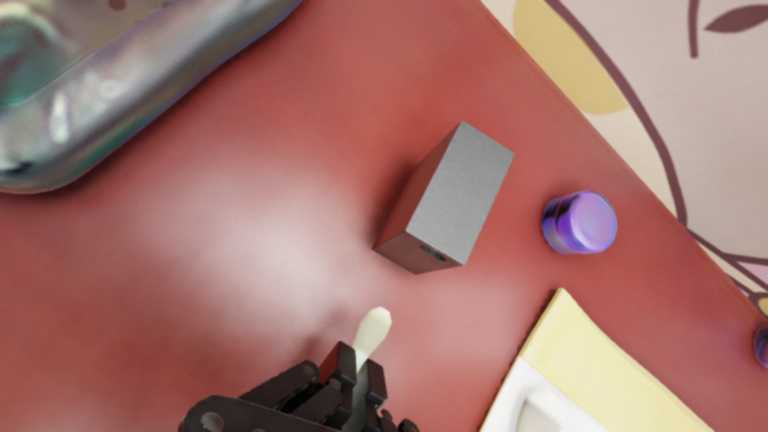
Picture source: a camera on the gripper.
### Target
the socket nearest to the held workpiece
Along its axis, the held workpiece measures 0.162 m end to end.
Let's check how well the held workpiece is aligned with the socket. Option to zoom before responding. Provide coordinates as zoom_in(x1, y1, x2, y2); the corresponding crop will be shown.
zoom_in(320, 200, 500, 380)
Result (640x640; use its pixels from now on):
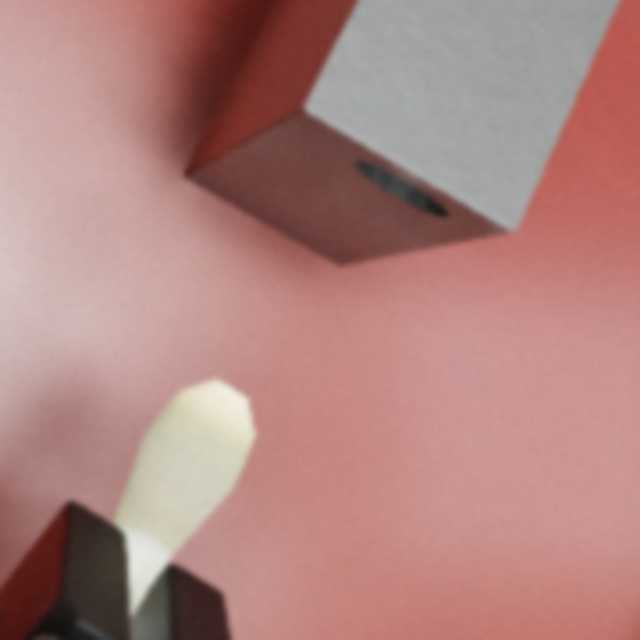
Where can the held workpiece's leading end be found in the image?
[232, 388]
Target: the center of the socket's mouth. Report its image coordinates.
[401, 189]
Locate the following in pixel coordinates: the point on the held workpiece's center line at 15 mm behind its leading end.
[157, 513]
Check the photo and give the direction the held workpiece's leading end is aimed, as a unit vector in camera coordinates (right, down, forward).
[0.52, -0.83, 0.18]
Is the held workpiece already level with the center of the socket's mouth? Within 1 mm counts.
no
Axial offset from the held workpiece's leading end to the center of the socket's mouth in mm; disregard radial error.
27.0 mm
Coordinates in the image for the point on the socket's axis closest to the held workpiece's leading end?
[292, 415]
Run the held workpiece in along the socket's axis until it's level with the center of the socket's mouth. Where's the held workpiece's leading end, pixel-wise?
[340, 170]
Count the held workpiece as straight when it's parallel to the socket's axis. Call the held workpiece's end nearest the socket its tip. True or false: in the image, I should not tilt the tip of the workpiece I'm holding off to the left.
False
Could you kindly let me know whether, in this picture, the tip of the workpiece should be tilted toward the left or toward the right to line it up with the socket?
The tip should be tilted toward the left.
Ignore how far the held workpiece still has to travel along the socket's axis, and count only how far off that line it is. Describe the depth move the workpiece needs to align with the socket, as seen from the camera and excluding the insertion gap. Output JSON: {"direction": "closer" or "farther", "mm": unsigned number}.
{"direction": "closer", "mm": 4.2}
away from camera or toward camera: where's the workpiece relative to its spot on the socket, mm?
away from camera, 4.2 mm
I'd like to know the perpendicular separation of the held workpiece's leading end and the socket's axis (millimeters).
8.1
